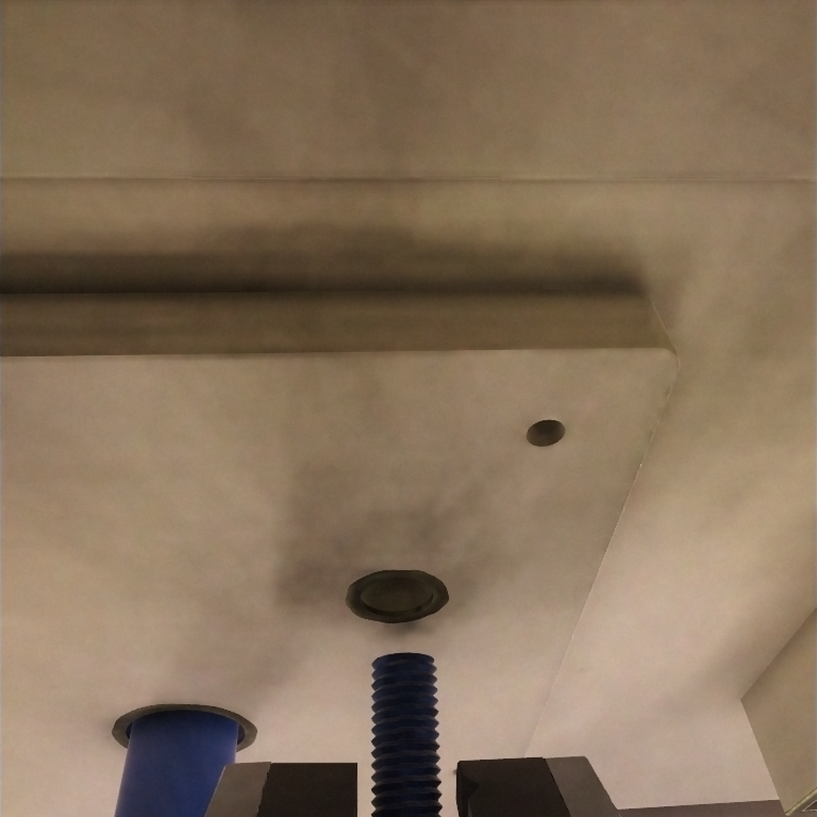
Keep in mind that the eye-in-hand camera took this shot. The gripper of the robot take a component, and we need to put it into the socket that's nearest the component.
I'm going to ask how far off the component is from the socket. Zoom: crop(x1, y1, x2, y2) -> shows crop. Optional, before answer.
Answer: crop(260, 497, 580, 817)
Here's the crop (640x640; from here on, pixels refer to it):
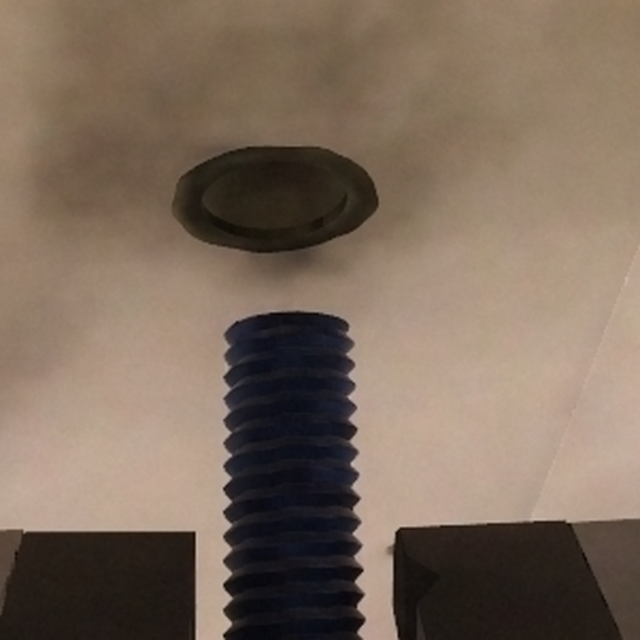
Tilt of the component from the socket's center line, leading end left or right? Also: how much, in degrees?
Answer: 2° right
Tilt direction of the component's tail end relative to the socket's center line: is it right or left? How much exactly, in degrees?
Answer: 2° left
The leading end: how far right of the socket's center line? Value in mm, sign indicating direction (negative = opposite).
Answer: 0
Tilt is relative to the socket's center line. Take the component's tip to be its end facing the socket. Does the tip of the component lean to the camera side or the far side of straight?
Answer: It leans to the camera side, by 11°.
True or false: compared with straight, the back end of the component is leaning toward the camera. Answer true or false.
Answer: false
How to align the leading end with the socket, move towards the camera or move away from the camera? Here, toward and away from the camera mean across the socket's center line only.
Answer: towards
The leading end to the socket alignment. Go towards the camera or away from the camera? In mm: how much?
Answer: 9 mm towards
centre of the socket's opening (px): [274, 201]
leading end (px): [288, 329]
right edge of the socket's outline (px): [348, 196]
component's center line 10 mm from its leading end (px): [293, 501]
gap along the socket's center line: 4 mm
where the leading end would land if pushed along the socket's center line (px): [285, 271]
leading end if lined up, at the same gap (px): [278, 261]
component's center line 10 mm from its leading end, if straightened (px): [299, 491]
